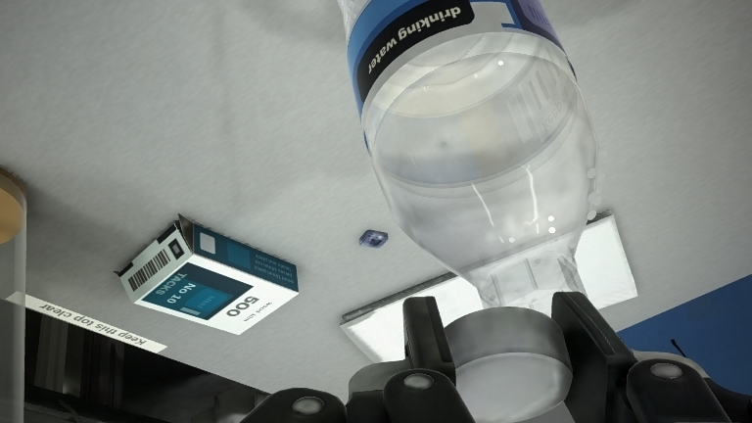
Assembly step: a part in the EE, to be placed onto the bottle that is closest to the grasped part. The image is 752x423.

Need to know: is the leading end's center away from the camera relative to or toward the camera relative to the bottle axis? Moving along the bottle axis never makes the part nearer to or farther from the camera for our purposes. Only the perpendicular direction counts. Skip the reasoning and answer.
toward

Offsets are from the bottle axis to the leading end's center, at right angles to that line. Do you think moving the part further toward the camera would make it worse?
Yes

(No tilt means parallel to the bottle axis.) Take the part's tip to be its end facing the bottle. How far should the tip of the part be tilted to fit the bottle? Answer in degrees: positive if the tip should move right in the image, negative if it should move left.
-5°

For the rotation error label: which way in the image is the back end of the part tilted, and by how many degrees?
Left, 5°

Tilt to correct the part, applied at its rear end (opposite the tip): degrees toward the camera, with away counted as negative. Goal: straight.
-9°

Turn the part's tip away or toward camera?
toward

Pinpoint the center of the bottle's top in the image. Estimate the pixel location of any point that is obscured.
(538, 311)

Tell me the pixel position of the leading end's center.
(496, 344)

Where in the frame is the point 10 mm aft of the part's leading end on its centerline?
(503, 383)

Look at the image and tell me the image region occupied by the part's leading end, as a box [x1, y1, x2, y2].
[430, 304, 562, 380]

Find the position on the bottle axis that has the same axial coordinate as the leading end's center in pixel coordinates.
(550, 345)

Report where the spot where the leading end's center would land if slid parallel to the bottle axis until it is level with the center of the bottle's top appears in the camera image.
(485, 309)
